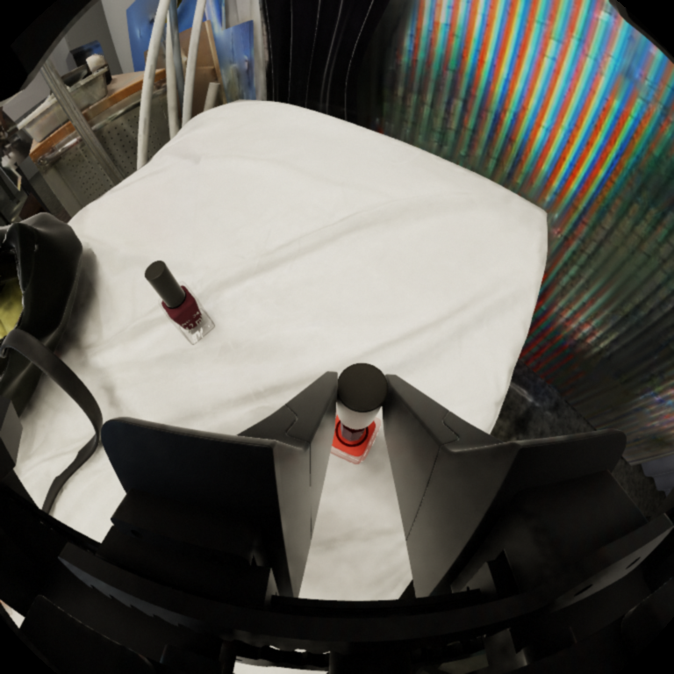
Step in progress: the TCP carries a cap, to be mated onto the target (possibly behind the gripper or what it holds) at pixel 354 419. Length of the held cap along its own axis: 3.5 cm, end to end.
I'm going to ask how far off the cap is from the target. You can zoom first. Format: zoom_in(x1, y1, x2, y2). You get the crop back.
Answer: zoom_in(300, 370, 400, 470)
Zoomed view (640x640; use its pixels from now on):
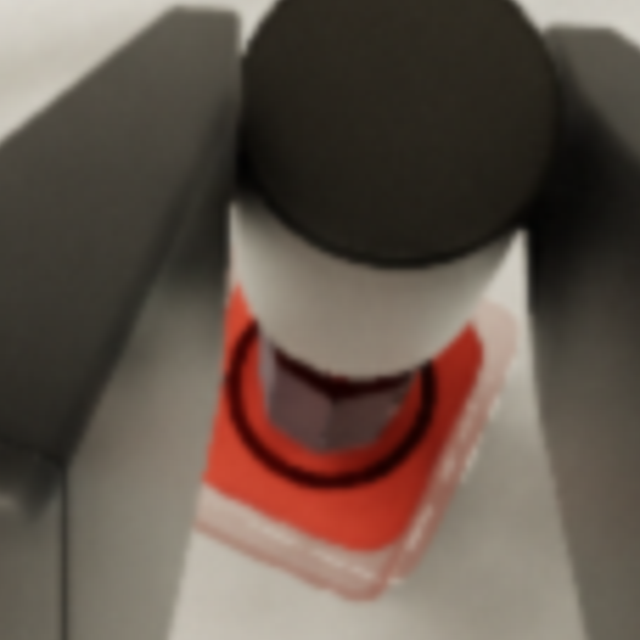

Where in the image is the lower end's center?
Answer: (362, 255)

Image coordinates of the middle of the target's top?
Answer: (350, 314)

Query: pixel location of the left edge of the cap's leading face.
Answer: (236, 256)

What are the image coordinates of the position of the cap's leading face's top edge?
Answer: (359, 135)

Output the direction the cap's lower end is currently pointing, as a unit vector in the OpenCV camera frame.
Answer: [0.01, 0.45, 0.89]

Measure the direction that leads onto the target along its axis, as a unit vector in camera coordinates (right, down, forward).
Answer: [0.00, 0.46, 0.89]

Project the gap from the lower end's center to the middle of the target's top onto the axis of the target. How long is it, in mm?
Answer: Unclear from nearly end-on: about 0 to 15 mm. A look from the side would settle it.

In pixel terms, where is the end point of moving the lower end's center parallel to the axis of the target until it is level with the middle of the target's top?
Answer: (355, 283)

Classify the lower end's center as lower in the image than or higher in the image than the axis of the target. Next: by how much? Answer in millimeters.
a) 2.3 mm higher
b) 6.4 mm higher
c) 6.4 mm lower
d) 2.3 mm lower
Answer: a

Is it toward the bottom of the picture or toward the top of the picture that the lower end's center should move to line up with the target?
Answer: Down
